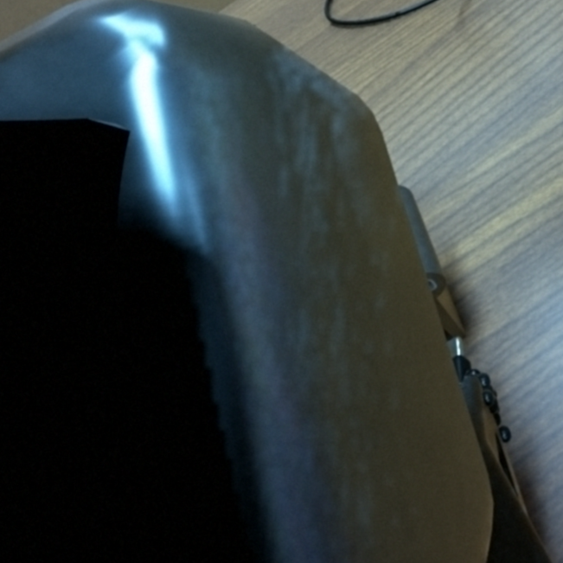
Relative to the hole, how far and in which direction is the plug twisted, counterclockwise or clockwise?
It's twisted 18° counterclockwise.
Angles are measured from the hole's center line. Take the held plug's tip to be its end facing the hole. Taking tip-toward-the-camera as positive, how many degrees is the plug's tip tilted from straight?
-13 degrees
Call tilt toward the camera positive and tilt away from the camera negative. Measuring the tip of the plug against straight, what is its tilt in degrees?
-13°
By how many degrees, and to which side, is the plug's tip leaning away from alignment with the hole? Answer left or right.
13 degrees, right
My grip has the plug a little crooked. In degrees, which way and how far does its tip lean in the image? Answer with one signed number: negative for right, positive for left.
-13°
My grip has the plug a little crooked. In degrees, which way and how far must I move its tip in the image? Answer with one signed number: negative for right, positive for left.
13°
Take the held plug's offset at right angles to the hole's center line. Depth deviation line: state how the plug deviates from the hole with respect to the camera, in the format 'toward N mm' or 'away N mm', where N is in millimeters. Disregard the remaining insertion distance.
away 5.4 mm
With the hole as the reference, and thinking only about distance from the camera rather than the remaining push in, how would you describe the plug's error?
Further from the camera than the target
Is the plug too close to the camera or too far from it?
Too far
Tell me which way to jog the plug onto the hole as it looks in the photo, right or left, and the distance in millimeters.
Left, 5.1 millimeters
